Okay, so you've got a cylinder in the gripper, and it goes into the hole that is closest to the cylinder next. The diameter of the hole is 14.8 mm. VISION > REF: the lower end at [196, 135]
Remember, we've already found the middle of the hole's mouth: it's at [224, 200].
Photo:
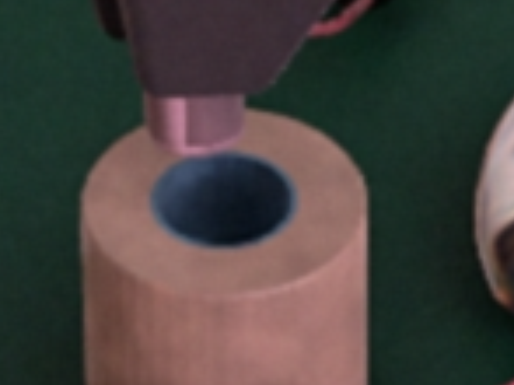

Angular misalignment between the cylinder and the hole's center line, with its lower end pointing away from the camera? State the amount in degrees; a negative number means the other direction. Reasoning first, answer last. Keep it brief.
If it were straight, the cylinder would be seen about 49° from end-on
It's seen about 58° from end-on
Its back end leans 58 - 49 = 9° away from the camera, so its lower end points toward the camera
So: -9
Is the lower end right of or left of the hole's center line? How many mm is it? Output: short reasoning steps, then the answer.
Lower end at [196, 135], hole at [224, 200]
Gap along the axis ≈ 10.5 mm
Pushed straight in, it lands at [197, 208]
Its miss has a component of 26.3 px left
Scale that way ≈ 9.09 px/mm
Offset = 26.3 / 9.09 = 2.9 mm
So: 2.9 mm left
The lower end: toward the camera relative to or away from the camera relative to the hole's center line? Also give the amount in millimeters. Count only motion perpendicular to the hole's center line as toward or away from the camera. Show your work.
Lower end at [196, 135], hole at [224, 200]
Gap along the axis ≈ 10.5 mm
Pushed straight in, it lands at [197, 208]
Its miss has a component of 7.5 px toward the camera
Scale that way ≈ 6.01 px/mm
Offset = 7.5 / 6.01 = 1.2 mm
So: 1.2 mm toward
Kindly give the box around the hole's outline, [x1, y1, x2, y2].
[156, 156, 291, 244]
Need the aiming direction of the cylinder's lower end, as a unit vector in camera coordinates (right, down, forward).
[0.06, 0.82, 0.57]
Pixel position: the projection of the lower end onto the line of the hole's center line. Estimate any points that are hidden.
[222, 127]
